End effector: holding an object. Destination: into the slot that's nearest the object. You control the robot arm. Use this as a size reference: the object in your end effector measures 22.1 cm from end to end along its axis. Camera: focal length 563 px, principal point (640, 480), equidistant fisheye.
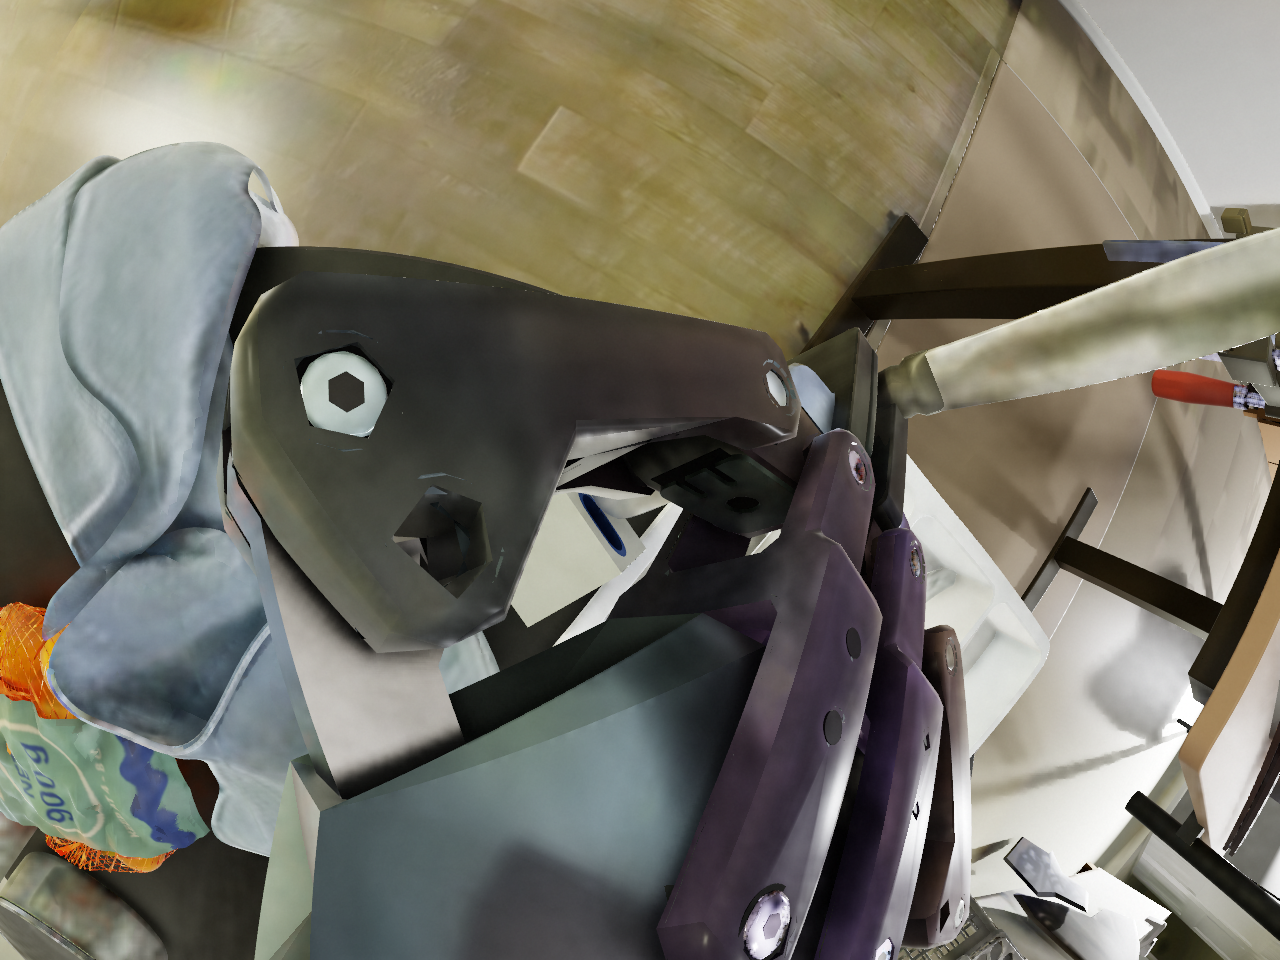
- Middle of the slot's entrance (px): (602, 522)
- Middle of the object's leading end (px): (593, 494)
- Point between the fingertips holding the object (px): (845, 387)
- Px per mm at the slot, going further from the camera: 1.7
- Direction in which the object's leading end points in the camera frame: [-0.62, 0.20, 0.76]
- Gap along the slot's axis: 2.5 mm
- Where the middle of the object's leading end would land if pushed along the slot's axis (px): (588, 498)
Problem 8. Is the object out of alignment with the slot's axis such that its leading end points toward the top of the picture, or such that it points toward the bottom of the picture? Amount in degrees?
Up, 11°
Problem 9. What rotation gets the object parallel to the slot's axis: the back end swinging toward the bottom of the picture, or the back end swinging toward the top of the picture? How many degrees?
Up, 11°
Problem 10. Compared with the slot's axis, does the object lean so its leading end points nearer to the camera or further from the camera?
Further
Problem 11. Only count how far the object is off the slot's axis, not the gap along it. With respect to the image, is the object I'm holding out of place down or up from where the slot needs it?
up
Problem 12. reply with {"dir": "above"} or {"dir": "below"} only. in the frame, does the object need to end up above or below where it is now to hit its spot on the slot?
{"dir": "below"}
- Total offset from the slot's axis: 9.3 mm
